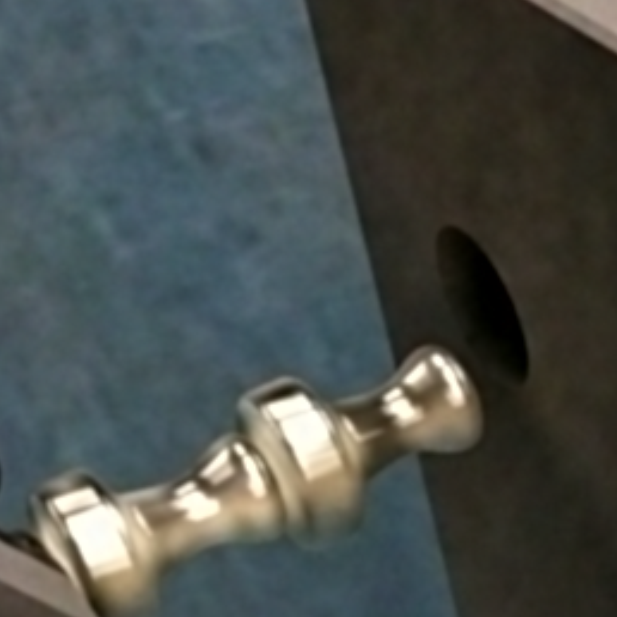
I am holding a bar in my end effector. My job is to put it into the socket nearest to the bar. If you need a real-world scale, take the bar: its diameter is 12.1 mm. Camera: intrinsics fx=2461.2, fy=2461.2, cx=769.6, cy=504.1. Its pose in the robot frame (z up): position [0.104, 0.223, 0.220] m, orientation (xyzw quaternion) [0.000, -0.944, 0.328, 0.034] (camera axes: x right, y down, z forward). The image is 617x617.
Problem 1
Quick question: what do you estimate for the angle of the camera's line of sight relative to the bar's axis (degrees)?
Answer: 71
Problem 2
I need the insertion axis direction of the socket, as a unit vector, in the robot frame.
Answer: [-0.83, -0.56, 0.00]
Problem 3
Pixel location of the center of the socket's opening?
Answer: [481, 308]
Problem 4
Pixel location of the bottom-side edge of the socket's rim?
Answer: [519, 389]
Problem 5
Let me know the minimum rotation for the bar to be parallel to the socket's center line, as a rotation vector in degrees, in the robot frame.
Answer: [0, 0, 0]
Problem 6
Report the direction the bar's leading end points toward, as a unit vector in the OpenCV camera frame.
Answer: [0.82, -0.41, 0.40]
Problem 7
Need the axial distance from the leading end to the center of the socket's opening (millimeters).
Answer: 3.0
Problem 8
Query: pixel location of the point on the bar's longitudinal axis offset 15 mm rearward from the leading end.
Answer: [281, 472]
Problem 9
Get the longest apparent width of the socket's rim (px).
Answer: 179
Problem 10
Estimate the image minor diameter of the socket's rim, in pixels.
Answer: 60
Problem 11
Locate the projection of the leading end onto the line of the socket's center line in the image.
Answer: [445, 324]
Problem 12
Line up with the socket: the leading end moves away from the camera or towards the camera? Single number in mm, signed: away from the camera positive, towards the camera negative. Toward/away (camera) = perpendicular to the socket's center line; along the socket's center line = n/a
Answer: -1.8
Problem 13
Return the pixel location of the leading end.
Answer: [466, 388]
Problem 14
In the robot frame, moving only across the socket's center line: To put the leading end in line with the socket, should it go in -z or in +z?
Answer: +z
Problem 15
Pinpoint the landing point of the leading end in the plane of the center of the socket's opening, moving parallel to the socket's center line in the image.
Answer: [502, 371]
